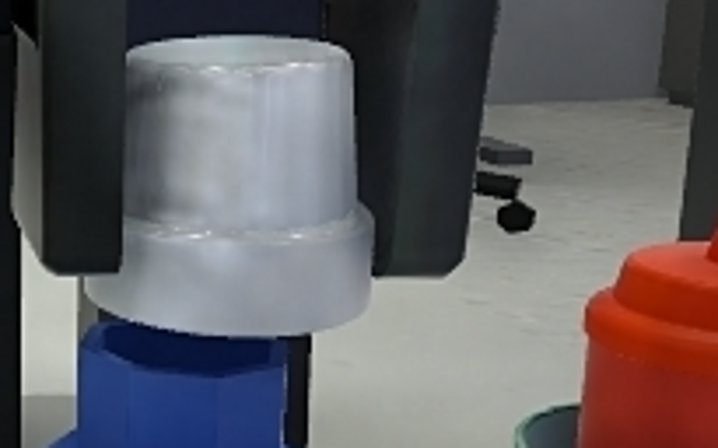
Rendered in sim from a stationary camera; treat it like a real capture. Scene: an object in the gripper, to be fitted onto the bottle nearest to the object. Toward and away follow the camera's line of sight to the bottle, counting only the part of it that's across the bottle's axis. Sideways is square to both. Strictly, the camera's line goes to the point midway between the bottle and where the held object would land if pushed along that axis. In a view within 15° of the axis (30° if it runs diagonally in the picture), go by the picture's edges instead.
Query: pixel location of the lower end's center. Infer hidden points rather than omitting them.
(220, 295)
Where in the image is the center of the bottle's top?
(181, 343)
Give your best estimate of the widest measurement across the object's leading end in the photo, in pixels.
287
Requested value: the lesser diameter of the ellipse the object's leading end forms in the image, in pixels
82
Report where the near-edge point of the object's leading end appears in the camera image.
(220, 339)
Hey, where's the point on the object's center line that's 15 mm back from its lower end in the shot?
(229, 141)
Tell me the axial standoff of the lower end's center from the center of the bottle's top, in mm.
5.6
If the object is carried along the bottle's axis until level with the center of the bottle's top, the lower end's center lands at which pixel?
(218, 351)
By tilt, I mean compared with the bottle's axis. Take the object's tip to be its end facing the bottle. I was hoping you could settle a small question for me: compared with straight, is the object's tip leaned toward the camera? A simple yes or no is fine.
No
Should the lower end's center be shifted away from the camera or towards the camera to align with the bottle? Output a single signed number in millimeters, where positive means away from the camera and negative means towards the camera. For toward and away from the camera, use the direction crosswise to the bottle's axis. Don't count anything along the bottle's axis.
1.9
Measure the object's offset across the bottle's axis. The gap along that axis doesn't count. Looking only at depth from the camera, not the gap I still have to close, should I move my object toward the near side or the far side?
Toward the far side.
